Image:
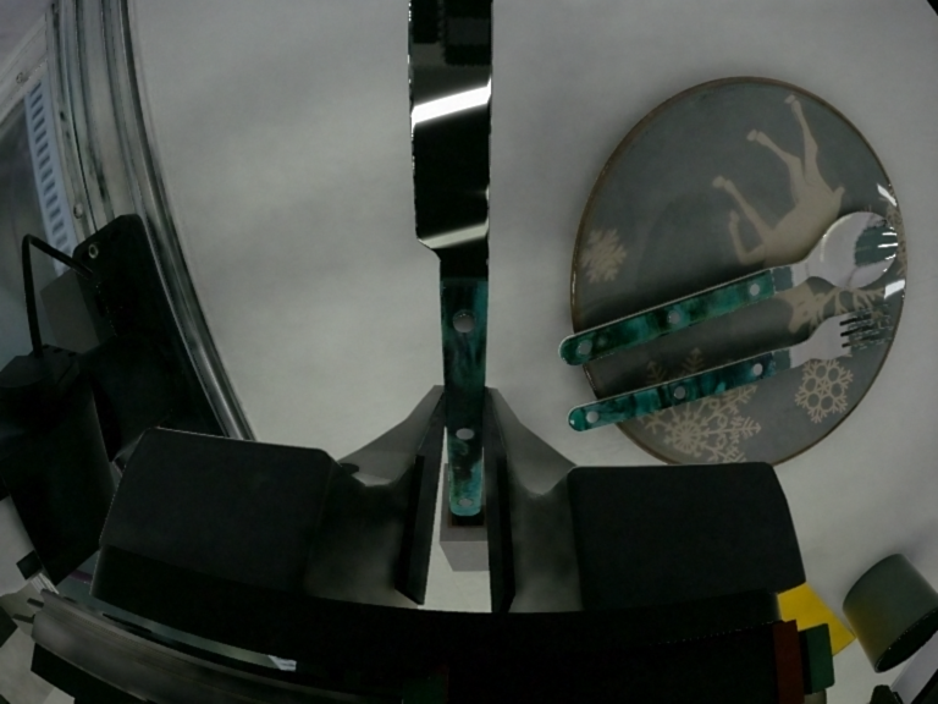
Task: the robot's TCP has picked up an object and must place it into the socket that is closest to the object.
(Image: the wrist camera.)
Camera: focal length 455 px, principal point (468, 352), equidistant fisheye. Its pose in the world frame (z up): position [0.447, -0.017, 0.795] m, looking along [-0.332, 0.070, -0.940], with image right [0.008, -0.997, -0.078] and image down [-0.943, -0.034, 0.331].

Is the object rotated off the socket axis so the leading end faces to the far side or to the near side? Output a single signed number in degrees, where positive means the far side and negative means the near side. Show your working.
Leading end at (465, 509)
50 mm back along its center line: (465, 441)
If it were straight, that would be at (448, 448)
The difference has a component of 3.5 px to the far side
At about 2.31 px/mm, that's 3.5 / 2.31 = 1.5 mm
Its back end leans asin(1.5 / 50) = 2° that way, so its leading end points to the near side
=> -2
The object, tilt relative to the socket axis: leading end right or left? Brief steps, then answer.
Leading end at (465, 509)
50 mm back along its center line: (465, 441)
If it were straight, that would be at (448, 448)
The difference has a component of 17.9 px right
At about 2.81 px/mm, that's 17.9 / 2.81 = 6.4 mm
Its back end leans asin(6.4 / 50) = 7° that way, so its leading end points left
=> left
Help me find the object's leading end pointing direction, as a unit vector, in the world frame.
[-0.93, 0.02, -0.37]
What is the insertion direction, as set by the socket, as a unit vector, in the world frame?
[-0.90, -0.09, -0.43]
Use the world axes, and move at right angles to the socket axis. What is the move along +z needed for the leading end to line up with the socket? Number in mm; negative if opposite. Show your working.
Move right ≈ 0.1 mm, along [0.21, -0.95, -0.25]
Move to the far side ≈ -1.2 mm, along [0.39, 0.31, -0.87]
z: 0.1 × -0.25 + -1.2 × -0.87 = 1.0 mm
=> 1.0
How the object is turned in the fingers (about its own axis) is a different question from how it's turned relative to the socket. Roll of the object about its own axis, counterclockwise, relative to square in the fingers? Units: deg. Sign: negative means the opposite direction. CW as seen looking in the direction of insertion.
2
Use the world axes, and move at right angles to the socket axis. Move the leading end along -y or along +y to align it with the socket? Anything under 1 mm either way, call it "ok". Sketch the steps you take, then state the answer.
Move right ≈ 0.1 mm, along [0.21, -0.95, -0.25]
Move to the far side ≈ -1.2 mm, along [0.39, 0.31, -0.87]
y: 0.1 × -0.95 + -1.2 × 0.31 = -0.5 mm
=> ok
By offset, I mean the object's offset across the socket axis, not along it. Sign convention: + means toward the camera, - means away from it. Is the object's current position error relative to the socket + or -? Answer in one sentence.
The error is -.
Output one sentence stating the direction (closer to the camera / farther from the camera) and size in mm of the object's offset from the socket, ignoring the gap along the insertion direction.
The object is 1.2 mm farther from the camera.
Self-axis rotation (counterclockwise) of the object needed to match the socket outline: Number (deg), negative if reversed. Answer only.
-1
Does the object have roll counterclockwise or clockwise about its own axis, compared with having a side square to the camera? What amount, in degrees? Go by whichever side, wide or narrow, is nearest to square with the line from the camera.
clockwise, 1°
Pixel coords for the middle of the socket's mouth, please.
(467, 516)
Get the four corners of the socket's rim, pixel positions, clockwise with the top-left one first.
(452, 507), (484, 507), (484, 525), (451, 526)
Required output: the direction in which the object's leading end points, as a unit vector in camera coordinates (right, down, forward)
[0.00, 0.75, 0.66]
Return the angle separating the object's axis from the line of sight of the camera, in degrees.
29°
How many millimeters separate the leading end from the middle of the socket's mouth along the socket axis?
5.4 mm
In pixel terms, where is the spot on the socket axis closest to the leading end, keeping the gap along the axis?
(466, 511)
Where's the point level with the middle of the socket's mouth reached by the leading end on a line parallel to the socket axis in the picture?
(467, 514)
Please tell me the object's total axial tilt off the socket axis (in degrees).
8°
